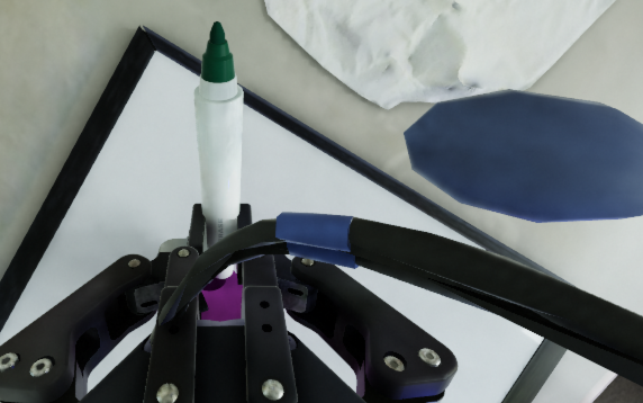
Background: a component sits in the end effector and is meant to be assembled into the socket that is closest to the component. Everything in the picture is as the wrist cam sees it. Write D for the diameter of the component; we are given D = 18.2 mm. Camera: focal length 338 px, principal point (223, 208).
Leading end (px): (222, 270)
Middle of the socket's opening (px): (209, 279)
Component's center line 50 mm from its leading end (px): (220, 212)
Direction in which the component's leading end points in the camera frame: [0.01, 0.69, 0.72]
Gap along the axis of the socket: 3.2 mm
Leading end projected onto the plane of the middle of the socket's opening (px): (222, 274)
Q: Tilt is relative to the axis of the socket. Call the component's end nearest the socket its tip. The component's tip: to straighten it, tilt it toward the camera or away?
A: Toward, by 16°.
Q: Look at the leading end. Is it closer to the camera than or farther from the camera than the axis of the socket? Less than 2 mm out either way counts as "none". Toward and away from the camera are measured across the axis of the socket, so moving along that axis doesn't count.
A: Farther
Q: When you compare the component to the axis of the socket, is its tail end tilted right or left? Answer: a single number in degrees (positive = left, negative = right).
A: 1
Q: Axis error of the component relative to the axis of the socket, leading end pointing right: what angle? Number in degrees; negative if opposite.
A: 1
